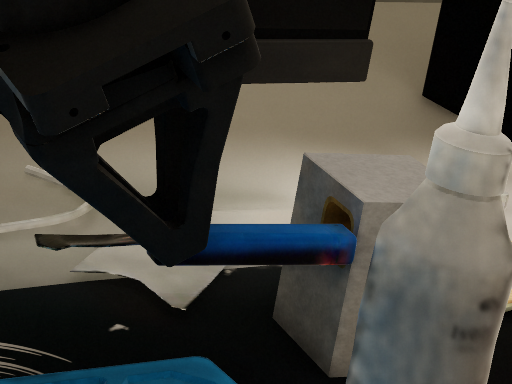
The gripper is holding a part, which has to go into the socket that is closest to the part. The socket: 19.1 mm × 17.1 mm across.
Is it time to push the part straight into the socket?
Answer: No. Shift the part 4 mm toward the top of the picture and 11 mm to the far side. Then slide it straight in.
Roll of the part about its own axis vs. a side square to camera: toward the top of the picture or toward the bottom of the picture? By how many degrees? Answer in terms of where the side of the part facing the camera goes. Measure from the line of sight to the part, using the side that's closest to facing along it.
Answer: down, 23 degrees
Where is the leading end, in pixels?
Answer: (349, 244)
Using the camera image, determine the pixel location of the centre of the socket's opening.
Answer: (335, 231)
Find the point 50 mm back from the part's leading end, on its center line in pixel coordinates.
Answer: (214, 244)
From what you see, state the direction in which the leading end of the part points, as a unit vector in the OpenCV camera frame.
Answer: [0.89, 0.01, 0.45]
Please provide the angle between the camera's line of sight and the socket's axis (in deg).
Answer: 61 degrees
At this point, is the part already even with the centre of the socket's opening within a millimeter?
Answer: yes
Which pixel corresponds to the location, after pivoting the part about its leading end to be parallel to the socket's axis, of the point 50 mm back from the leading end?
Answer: (213, 244)
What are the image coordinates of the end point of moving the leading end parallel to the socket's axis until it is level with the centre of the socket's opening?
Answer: (351, 244)
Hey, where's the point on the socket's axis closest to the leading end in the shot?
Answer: (333, 231)
